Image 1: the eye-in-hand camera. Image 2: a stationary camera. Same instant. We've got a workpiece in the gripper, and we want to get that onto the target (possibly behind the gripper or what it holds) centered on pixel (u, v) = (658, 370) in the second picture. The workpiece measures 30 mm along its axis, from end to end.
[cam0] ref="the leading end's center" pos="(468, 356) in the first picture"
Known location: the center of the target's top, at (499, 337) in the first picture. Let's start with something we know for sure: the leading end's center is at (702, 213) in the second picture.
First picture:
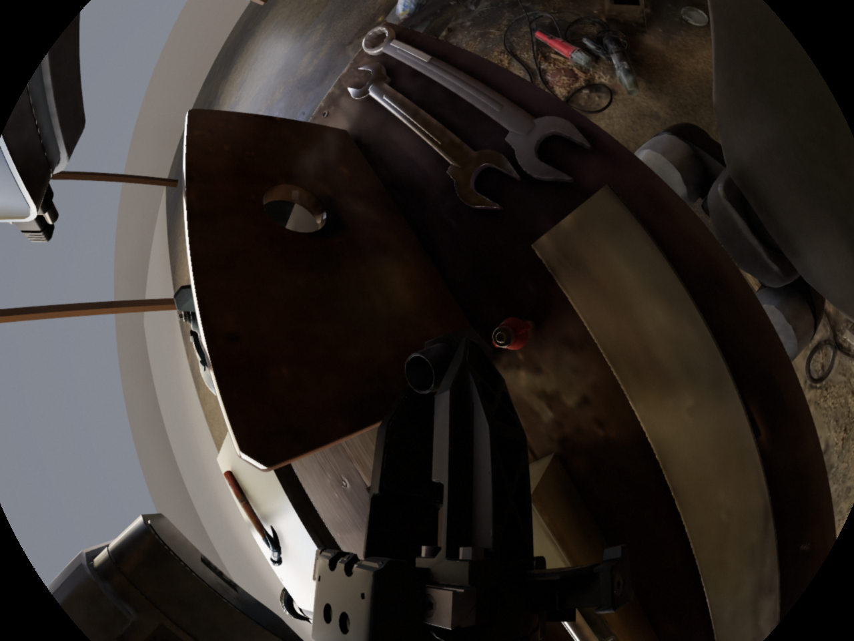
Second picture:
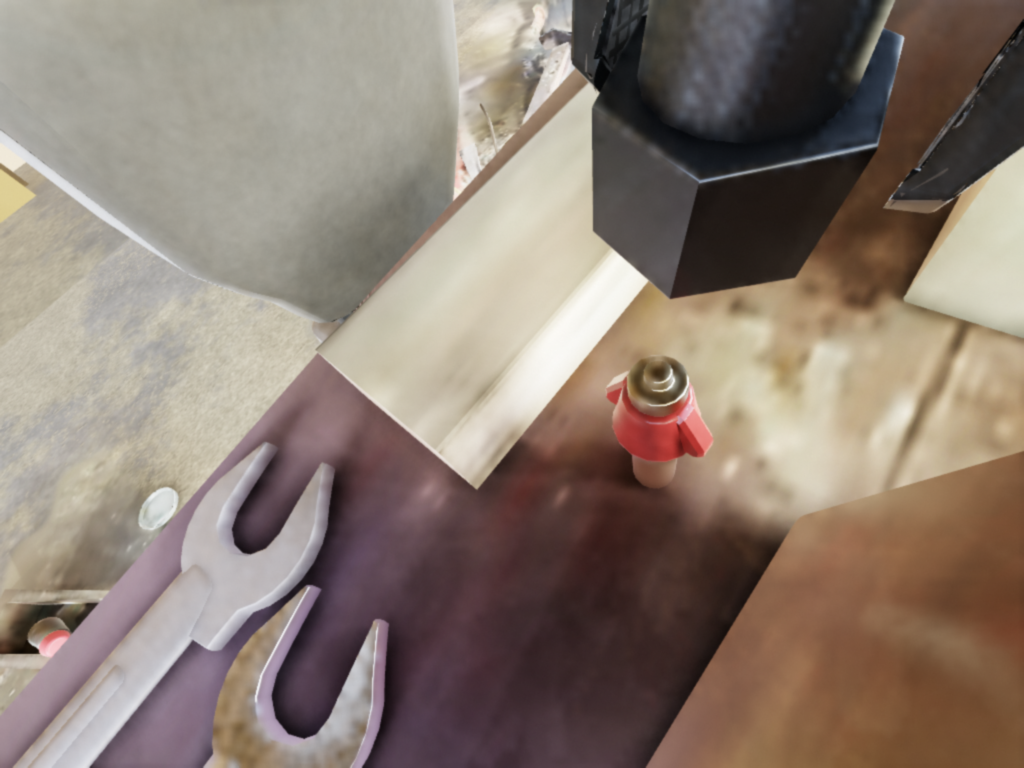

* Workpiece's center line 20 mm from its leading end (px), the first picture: (437, 367)
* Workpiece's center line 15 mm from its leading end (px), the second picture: (740, 82)
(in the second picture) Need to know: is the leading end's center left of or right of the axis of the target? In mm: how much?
4.0 mm right
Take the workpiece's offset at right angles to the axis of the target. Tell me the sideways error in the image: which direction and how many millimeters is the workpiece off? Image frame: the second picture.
Right, 4.0 mm
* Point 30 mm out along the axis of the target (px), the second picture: (664, 244)
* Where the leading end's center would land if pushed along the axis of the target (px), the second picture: (682, 365)
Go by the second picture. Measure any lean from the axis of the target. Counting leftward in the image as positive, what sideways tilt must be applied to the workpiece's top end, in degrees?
5.7°
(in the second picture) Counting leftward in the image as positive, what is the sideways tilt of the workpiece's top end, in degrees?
-5.7°
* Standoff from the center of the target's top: 33.4 mm
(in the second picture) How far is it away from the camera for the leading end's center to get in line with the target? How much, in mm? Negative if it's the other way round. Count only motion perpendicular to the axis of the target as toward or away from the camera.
-1.4
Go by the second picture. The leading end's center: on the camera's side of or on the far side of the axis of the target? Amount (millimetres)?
1.4 mm to the far side
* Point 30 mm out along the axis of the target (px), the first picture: (473, 345)
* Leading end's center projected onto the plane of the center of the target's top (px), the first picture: (498, 345)
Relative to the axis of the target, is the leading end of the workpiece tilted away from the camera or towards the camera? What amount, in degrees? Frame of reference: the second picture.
4.7° away
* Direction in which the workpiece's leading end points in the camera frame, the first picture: [0.66, -0.11, 0.74]
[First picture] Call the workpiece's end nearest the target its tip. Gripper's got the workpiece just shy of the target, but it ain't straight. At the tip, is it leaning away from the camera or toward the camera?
Toward
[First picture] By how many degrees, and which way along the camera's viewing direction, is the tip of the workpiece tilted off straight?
7.4° toward the camera
